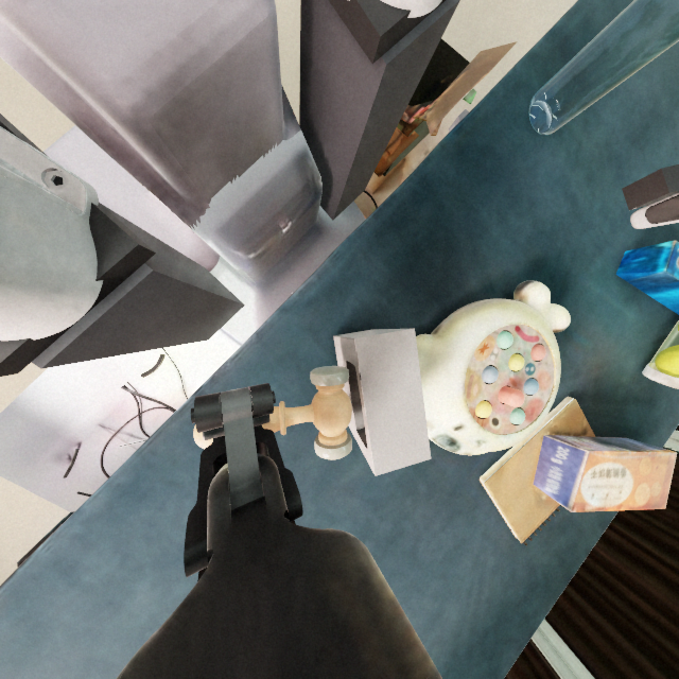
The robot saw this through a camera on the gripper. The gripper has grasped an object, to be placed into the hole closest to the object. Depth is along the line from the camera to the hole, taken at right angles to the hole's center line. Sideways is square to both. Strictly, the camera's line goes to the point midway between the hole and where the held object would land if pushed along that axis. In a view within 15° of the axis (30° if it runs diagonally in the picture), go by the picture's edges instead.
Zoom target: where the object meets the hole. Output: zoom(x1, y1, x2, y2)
zoom(170, 310, 420, 560)
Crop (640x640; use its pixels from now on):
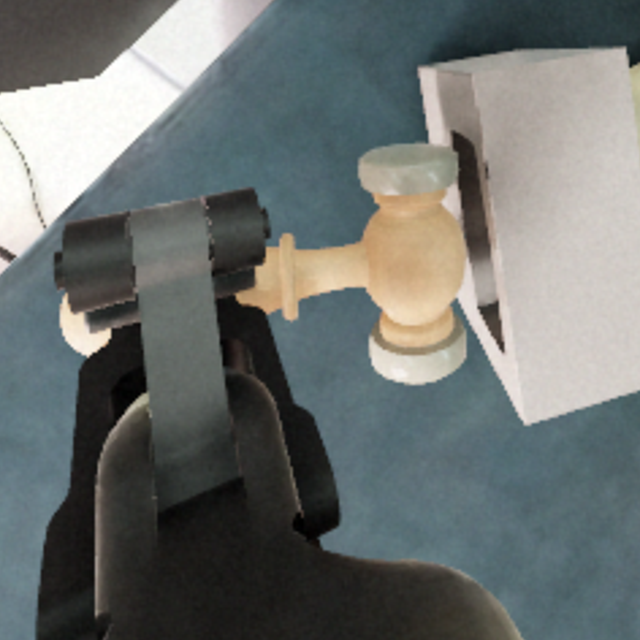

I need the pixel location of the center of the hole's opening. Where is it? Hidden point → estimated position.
(476, 235)

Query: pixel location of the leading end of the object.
(463, 247)

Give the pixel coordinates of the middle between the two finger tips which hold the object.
(172, 289)

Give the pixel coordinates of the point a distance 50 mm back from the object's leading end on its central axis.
(319, 270)

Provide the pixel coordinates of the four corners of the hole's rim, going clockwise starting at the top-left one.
(448, 127), (475, 143), (508, 364), (476, 310)

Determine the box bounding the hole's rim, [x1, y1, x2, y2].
[448, 127, 508, 364]

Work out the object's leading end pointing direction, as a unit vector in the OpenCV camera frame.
[0.96, -0.07, 0.27]

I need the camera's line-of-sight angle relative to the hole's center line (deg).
78°

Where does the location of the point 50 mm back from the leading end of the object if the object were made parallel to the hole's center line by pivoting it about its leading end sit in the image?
(320, 280)

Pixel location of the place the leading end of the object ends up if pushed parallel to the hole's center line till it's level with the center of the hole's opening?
(478, 243)

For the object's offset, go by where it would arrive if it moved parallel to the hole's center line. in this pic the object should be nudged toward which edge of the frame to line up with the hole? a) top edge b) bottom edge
a

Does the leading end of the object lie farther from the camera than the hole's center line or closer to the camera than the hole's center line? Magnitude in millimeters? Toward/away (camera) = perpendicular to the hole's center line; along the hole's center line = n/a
Unclear from this view: probably between 11.0 mm closer and 9.0 mm farther. A closer look or another angle would help.

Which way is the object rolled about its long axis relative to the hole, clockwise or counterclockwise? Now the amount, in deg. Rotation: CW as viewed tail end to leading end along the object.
Clockwise, 1°

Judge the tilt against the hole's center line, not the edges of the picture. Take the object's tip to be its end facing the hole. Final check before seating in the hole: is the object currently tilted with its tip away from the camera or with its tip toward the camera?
It is tilted with its tip 6° away from the camera.

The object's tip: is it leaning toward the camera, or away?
away

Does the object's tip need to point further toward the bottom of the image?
No

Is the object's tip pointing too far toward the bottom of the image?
Yes
